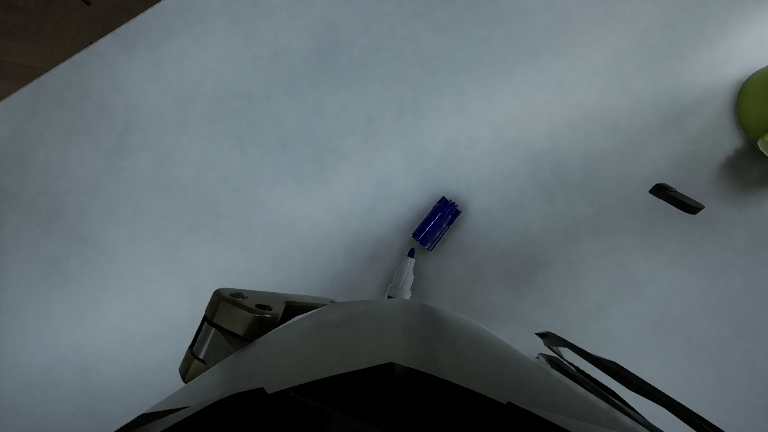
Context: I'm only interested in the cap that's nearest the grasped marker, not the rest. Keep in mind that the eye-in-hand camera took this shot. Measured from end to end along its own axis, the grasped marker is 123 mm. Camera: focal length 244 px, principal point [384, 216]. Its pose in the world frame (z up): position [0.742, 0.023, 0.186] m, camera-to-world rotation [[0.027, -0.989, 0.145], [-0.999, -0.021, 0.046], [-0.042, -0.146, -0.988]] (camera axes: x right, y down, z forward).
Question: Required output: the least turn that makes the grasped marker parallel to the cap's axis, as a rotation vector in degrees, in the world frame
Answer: [-2, -3, -21]
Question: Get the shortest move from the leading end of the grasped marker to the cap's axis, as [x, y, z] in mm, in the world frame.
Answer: [-0.3, -0.5, -8.7]
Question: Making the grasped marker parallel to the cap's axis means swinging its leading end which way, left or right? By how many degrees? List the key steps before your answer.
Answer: Leading end at [413, 247]
30 mm back along its center line: [399, 290]
If it were straight, that would be at [385, 281]
The difference has a component of 16.5 px right
At about 1.52 px/mm, that's 16.5 / 1.52 = 10.9 mm
Its tail end leans asin(10.9 / 30) = 21° that way, so its leading end points left
Answer: Right, 21°
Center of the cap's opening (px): [418, 241]
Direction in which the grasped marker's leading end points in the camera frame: [0.32, -0.93, 0.18]
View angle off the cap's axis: 85°
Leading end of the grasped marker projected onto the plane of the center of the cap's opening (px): [419, 240]
